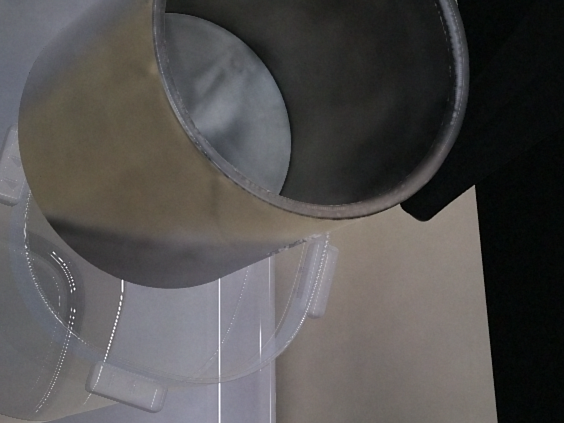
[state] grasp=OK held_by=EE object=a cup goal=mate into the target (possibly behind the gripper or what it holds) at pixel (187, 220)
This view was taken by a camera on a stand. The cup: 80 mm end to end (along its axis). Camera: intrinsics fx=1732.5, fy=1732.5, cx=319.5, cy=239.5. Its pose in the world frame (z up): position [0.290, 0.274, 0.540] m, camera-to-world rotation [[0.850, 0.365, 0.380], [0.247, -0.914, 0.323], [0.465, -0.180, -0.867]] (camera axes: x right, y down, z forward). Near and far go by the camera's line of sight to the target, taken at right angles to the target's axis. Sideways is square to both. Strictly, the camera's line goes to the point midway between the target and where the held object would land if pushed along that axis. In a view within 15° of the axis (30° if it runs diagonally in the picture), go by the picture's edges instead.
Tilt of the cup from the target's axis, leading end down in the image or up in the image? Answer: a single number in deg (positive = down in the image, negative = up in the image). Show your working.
Leading end at [160, 142]
50 mm back along its center line: [253, 84]
If it were straight, that would be at [253, 87]
The difference has a component of 2.5 px up in the image
At about 4.8 px/mm, that's 2.5 / 4.8 = 0.5 mm
Its rear end leans asin(0.5 / 50) = 1° that way, so its leading end points down in the image
Answer: 1
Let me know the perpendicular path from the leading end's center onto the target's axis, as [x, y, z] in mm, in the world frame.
[13.1, -13.9, 0.0]
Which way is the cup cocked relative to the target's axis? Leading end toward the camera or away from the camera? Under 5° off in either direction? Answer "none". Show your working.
If it were straight, the cup would be seen about 27° from end-on
It's seen about 27° from end-on
Its rear end leans 27 - 27 = 0°
Answer: none
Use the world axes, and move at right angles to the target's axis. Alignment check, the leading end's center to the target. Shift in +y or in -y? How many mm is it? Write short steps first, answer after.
Move down in the image ≈ 19.0 mm, along [0.75, -0.67, 0.00]
Move away from the camera ≈ -1.7 mm, along [0.67, 0.75, 0.00]
y: 19.0 × -0.67 + -1.7 × 0.75 = -14.0 mm
Answer: -y, 14.0 mm
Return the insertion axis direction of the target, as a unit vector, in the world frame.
[0.00, 0.00, -1.00]
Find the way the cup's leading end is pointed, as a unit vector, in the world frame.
[0.00, -0.01, -1.00]
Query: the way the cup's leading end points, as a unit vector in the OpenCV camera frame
[-0.47, 0.19, 0.86]
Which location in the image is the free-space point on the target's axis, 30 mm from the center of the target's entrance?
[241, 194]
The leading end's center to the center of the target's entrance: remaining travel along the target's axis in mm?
3.9 mm
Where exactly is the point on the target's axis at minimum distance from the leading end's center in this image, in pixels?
[193, 217]
